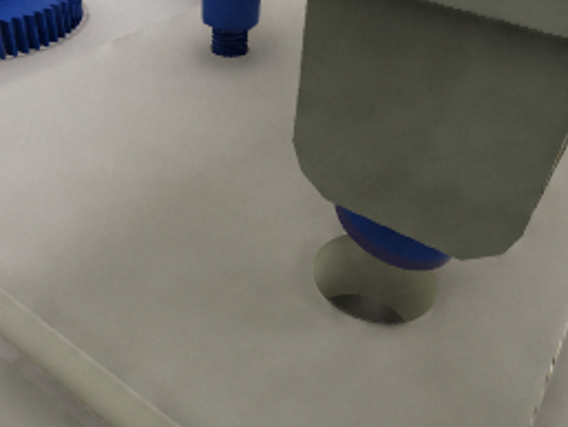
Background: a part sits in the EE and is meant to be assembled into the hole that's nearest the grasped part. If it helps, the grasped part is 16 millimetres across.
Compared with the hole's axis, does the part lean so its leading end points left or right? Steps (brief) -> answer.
Leading end at (394, 218)
10 mm back along its center line: (431, 161)
If it were straight, that would be at (412, 151)
The difference has a component of 21.1 px right
At about 9.27 px/mm, that's 21.1 / 9.27 = 2.3 mm
Its rear end leans asin(2.3 / 10) = 13° that way, so its leading end points left
Final answer: left
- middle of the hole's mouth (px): (374, 273)
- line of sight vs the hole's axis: 46°
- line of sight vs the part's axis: 49°
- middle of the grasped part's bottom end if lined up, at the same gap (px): (390, 209)
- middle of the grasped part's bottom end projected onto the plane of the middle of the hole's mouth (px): (377, 283)
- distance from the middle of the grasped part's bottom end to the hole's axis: 1.8 mm
